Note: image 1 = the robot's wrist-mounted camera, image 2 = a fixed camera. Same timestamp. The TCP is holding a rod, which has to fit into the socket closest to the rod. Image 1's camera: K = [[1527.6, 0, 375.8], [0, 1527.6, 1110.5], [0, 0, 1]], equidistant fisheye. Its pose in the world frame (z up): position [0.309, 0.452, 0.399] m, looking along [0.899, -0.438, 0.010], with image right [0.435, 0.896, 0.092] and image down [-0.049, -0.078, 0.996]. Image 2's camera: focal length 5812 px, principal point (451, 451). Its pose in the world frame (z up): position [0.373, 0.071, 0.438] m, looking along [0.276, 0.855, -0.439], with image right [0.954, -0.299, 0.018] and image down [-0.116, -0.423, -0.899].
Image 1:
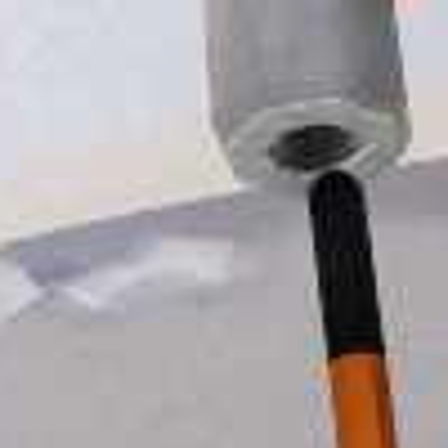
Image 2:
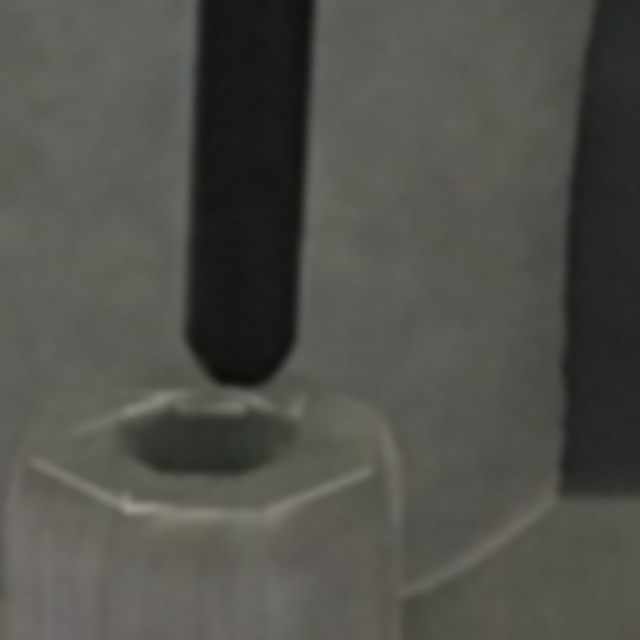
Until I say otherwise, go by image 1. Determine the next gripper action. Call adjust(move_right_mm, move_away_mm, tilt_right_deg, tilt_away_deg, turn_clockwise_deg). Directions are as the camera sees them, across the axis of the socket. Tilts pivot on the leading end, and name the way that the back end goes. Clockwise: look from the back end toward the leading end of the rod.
adjust(-1.9, -1.8, -1, -2, 0)
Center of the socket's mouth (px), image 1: (315, 151)
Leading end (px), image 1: (333, 176)
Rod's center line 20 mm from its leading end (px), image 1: (350, 310)
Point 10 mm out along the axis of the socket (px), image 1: (321, 214)
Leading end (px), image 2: (240, 378)
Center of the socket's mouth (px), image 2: (205, 433)
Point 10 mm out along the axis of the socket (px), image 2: (205, 285)
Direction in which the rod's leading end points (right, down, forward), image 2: [-0.06, 0.90, 0.43]
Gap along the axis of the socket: 3 mm
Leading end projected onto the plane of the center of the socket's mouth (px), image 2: (240, 422)
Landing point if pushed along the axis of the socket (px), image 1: (331, 158)
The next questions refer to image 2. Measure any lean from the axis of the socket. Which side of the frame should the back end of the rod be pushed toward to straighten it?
Left
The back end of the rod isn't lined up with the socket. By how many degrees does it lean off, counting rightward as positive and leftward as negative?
+2°
